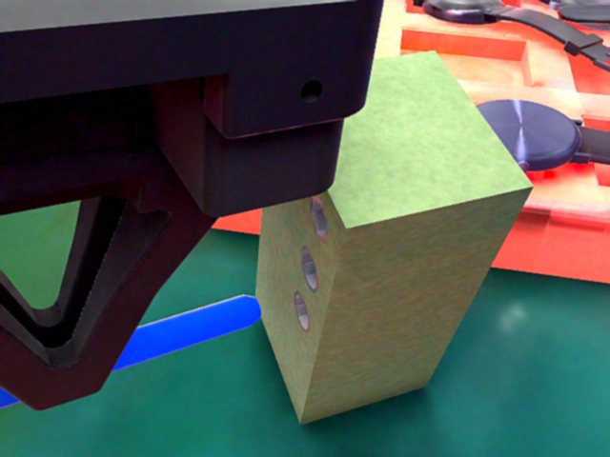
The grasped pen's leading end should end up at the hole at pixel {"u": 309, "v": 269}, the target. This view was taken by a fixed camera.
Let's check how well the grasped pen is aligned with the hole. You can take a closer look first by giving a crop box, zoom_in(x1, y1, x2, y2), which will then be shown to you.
zoom_in(150, 160, 380, 390)
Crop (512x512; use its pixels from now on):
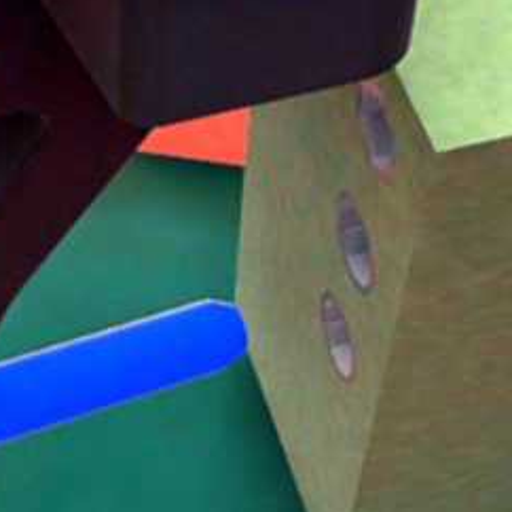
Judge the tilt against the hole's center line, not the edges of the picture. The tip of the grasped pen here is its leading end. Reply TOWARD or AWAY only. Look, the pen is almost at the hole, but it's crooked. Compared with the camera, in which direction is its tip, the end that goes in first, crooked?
AWAY
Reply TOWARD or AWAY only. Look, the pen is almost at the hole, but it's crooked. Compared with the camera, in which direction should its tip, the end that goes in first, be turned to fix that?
TOWARD
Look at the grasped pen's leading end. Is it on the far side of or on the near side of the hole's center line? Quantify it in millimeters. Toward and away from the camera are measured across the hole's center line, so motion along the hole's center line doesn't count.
Far side, 9.9 mm
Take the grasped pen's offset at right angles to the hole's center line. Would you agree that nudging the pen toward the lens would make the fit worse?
No
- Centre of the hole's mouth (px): [354, 243]
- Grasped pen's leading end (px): [236, 327]
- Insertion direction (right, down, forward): [0.94, -0.21, 0.28]
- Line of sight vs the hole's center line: 74°
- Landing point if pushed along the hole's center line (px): [343, 300]
